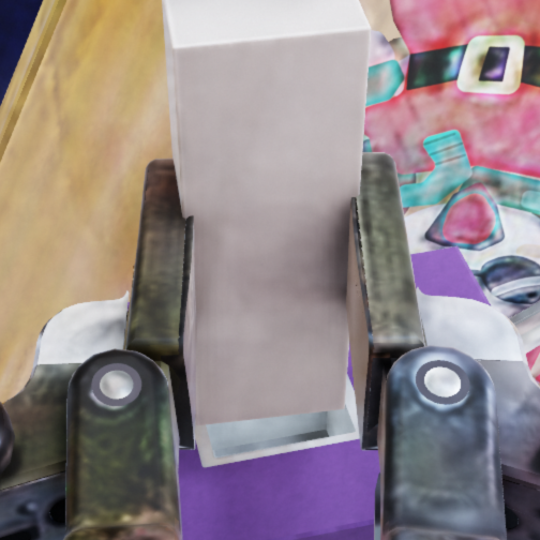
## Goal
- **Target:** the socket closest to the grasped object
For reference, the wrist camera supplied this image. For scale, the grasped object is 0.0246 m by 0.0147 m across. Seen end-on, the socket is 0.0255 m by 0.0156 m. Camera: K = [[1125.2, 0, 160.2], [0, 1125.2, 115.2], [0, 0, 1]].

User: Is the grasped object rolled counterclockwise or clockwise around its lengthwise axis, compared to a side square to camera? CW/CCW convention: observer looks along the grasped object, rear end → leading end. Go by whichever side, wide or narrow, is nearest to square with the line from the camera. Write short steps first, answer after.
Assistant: Across its leading end, its midline runs from (190, 390) to (335, 374)
Square to the camera, that would run from (190, 380) to (337, 383)
So it's rolled about 9° counterclockwise
Final answer: Counterclockwise

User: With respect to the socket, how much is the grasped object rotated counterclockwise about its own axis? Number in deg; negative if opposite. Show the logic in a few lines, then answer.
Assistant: Across its leading end, its midline runs from (190, 390) to (335, 374)
Matched to the socket, that would run from (191, 395) to (333, 369)
So it's rolled about 5° clockwise
Final answer: -5

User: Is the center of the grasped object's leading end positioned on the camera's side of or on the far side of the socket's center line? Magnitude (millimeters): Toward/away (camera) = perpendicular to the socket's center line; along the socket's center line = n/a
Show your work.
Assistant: Leading end at (263, 382), socket at (274, 409)
Gap along the axis ≈ 14.6 mm
Pushed straight in, it lands at (263, 436)
Its miss has a component of 27.4 px towards the camera
Scale that way ≈ 4.63 px/mm
Offset = 27.4 / 4.63 = 5.9 mm
Final answer: 5.9 mm to the camera's side

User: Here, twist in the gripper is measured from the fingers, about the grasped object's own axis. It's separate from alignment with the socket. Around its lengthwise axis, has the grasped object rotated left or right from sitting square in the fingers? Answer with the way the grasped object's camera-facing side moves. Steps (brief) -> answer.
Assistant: Across its leading end, its midline runs from (190, 390) to (335, 374)
Square in the fingers, that would run from (190, 381) to (337, 382)
So it's rolled about 8° right
Final answer: Right

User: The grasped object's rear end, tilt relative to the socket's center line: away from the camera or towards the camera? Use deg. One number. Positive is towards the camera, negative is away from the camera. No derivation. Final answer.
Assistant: +1
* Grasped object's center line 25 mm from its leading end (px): (263, 279)
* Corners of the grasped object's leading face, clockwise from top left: (185, 356), (326, 340), (345, 410), (195, 426)
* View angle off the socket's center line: 38°
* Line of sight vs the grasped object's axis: 38°
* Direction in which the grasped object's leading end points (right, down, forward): [0.06, 0.78, 0.62]
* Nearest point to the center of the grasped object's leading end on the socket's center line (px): (274, 355)
